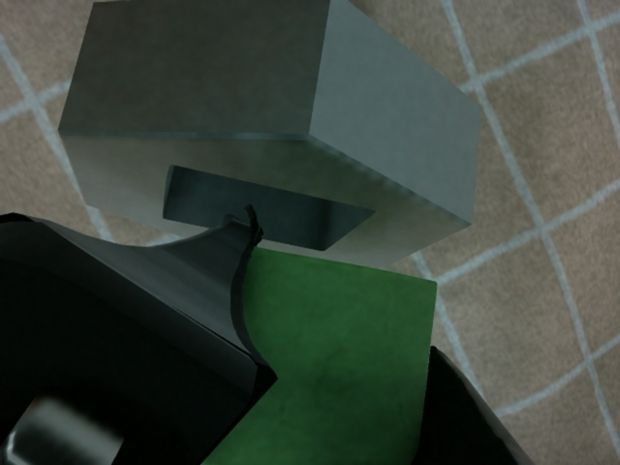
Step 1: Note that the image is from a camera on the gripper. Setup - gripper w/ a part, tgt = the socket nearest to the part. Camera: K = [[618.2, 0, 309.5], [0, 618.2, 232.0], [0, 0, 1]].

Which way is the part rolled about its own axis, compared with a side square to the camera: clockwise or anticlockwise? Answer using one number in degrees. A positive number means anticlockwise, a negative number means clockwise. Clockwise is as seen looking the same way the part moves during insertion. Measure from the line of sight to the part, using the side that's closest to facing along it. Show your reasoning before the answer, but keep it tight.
Across its leading end, its midline runs from (221, 249) to (397, 283)
Square to the camera, that would run from (221, 252) to (405, 281)
So it's rolled about 16° clockwise
=> -16
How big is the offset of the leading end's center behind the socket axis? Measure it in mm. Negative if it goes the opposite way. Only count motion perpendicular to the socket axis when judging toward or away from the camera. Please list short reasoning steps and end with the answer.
Leading end at (313, 266), socket at (258, 215)
Gap along the axis ≈ 9.2 mm
Pushed straight in, it lands at (320, 220)
Its miss has a component of 4.6 px toward the viewer
Scale that way ≈ 1.48 px/mm
Offset = 4.6 / 1.48 = 3.1 mm
=> -3.1
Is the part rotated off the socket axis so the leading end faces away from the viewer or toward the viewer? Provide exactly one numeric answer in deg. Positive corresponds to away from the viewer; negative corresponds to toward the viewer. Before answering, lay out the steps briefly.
If it were straight, the part would be seen about 78° from end-on
It's seen about 82° from end-on
Its tail end leans 82 - 78 = 4° away from the viewer, so its leading end points toward the viewer
=> -4
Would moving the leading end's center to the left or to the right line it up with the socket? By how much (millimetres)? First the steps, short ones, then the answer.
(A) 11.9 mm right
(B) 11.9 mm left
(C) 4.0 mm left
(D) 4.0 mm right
Leading end at (313, 266), socket at (258, 215)
Gap along the axis ≈ 9.2 mm
Pushed straight in, it lands at (320, 220)
Its miss has a component of 61.8 px to the right
Scale that way ≈ 5.19 px/mm
Offset = 61.8 / 5.19 = 11.9 mm
=> B
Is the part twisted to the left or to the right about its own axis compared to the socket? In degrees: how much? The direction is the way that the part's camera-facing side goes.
right, 3°
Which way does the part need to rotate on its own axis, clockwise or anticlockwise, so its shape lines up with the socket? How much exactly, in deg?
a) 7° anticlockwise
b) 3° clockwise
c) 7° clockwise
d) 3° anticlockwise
d
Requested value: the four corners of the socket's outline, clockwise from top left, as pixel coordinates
(166, 163), (378, 210), (323, 251), (162, 218)
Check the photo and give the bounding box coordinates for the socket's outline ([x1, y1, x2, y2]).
[162, 163, 378, 251]
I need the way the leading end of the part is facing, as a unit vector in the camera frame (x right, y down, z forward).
[0.15, -0.97, 0.19]
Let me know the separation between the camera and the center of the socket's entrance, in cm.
12.1 cm
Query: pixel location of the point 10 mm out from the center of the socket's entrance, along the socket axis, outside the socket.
(249, 264)
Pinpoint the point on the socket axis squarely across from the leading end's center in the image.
(250, 260)
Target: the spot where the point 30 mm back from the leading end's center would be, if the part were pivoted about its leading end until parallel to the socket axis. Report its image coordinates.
(288, 433)
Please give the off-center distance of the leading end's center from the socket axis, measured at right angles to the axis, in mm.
12.3 mm
